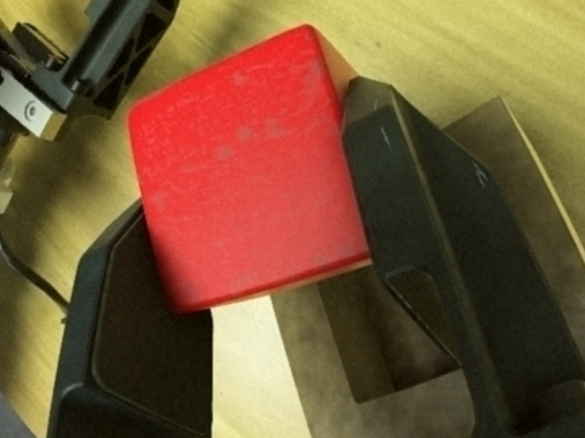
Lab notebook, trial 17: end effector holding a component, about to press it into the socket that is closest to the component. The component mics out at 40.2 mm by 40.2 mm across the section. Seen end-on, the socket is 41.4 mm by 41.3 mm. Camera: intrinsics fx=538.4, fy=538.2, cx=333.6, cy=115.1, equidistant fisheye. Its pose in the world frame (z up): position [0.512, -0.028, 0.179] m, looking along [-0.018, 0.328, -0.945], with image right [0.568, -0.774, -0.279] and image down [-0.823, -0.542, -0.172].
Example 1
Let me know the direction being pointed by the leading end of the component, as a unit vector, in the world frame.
[-0.02, -0.04, -1.00]

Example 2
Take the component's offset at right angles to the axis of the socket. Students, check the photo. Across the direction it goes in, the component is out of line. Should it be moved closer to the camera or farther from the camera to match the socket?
Closer

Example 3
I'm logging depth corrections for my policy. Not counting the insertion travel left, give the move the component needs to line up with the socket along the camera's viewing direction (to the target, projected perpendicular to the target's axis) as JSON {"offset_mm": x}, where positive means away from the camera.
{"offset_mm": -23.5}

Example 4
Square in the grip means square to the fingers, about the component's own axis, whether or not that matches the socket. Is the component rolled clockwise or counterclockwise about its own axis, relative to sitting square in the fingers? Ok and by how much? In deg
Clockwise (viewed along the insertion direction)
5° clockwise

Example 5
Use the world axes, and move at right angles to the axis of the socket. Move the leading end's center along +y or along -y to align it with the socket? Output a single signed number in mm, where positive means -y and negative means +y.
27.0

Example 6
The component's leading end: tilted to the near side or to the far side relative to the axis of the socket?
far side

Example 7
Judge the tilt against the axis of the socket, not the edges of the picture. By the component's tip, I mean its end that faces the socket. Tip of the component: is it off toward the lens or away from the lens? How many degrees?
Away from the lens, 15°

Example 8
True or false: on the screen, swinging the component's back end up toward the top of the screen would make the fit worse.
False

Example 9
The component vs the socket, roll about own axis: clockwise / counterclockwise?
clockwise

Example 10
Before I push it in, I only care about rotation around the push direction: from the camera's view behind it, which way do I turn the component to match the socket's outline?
Counterclockwise

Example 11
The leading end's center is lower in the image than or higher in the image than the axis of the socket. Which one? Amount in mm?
17.3 mm higher

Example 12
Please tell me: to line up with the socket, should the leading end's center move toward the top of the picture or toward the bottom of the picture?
down

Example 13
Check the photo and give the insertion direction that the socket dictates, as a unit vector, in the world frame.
[0.00, -0.30, -0.95]

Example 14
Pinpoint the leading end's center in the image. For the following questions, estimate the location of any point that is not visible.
[315, 191]

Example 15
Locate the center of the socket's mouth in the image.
[404, 293]

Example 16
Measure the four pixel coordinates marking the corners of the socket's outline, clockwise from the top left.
[306, 248], [450, 173], [522, 342], [355, 405]

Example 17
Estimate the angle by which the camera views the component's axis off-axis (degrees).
20

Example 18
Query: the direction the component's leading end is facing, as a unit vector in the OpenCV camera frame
[0.30, 0.21, 0.93]

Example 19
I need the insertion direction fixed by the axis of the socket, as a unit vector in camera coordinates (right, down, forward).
[0.50, 0.33, 0.80]

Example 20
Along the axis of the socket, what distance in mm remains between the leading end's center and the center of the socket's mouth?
11.1 mm

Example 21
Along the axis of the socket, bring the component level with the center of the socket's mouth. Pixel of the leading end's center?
[339, 200]

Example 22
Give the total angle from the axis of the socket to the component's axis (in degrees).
15
